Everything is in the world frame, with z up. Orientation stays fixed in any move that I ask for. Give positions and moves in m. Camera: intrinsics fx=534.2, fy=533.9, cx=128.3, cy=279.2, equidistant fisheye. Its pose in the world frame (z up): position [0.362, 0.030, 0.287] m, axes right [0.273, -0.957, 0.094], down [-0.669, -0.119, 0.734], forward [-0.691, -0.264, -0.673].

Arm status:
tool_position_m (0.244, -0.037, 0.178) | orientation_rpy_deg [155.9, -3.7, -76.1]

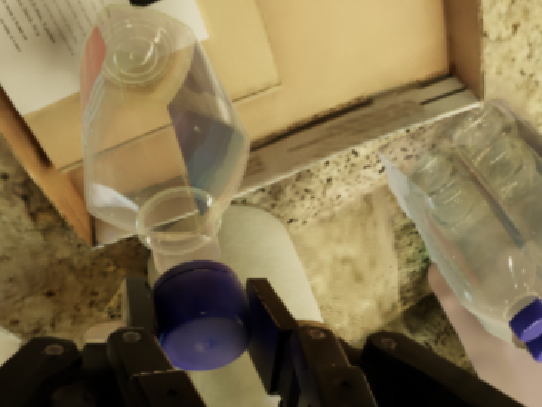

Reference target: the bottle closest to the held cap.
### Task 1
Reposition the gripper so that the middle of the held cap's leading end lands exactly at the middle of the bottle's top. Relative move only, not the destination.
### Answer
(0.000, 0.000, -0.015)
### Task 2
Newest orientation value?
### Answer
[155.9, -3.7, -76.1]
